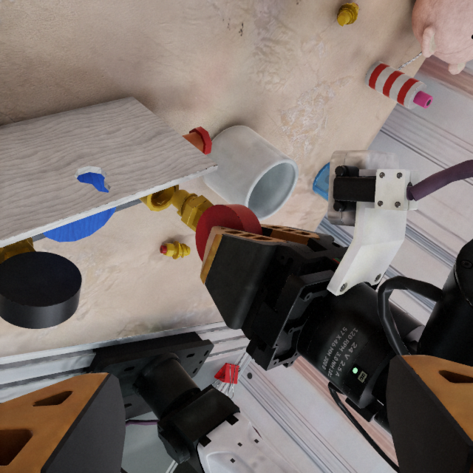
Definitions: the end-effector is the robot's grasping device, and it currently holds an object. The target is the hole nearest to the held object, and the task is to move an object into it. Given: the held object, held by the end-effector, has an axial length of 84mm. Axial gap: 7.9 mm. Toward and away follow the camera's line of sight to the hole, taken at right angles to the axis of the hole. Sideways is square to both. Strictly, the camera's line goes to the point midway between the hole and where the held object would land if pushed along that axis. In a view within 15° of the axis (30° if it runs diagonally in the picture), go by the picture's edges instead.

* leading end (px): (178, 197)
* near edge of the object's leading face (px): (173, 192)
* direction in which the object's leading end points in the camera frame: [-0.65, -0.53, 0.54]
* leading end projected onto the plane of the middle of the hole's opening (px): (172, 191)
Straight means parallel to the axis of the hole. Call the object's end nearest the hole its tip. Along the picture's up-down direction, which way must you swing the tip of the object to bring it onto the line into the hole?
Upward
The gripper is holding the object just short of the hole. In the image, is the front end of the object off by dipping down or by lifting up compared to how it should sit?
down
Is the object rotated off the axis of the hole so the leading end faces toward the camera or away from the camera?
away
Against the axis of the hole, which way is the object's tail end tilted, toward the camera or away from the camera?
toward
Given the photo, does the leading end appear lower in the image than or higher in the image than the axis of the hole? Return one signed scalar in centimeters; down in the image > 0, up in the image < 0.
-0.68
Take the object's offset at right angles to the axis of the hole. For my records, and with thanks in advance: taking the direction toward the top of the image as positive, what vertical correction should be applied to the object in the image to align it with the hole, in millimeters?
-6.8 mm
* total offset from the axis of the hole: 0.81 cm
